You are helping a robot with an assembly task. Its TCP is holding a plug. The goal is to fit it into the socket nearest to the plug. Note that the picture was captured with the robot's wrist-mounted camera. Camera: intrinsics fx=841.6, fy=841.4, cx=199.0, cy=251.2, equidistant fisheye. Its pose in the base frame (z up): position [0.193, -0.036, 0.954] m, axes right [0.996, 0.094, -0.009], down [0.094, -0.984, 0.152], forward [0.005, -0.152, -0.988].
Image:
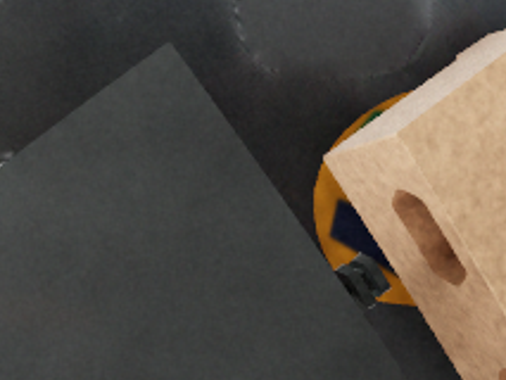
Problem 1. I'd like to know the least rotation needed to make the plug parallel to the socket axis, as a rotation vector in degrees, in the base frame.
[0, 0, 0]
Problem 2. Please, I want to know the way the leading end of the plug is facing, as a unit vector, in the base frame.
[0.73, 0.62, -0.29]
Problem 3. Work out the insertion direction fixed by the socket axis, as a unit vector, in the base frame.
[0.74, 0.61, -0.28]
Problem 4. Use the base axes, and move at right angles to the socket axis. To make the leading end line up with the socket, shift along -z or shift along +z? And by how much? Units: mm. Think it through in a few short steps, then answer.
Move down in the image ≈ 1.7 mm, along [0.67, -0.69, 0.26]
Move farther from the camera ≈ 2.0 mm, along [-0.03, -0.38, -0.92]
z: 1.7 × 0.26 + 2.0 × -0.92 = -1.4 mm
Answer: -z, 1.4 mm
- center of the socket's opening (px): [428, 238]
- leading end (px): [373, 272]
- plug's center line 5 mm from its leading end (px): [355, 286]
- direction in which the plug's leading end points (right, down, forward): [0.79, -0.58, 0.20]
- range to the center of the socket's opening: 18.6 cm
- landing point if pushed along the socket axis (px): [426, 229]
